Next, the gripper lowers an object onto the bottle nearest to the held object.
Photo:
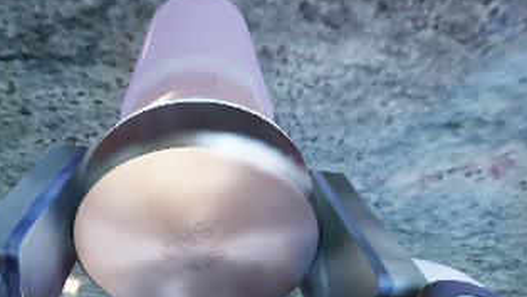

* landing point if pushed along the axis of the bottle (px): [196, 145]

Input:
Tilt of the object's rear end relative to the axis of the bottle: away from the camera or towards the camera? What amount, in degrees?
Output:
0.2° towards
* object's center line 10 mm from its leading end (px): [194, 235]
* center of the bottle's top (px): [196, 161]
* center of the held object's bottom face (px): [195, 200]
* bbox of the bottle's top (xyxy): [119, 89, 273, 217]

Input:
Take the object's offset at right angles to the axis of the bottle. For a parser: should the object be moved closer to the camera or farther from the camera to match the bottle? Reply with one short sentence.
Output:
It should be moved farther from the camera.

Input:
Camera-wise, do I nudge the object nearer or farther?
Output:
farther
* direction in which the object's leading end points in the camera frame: [0.03, -0.63, 0.78]
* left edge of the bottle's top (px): [119, 160]
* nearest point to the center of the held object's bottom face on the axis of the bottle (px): [195, 217]
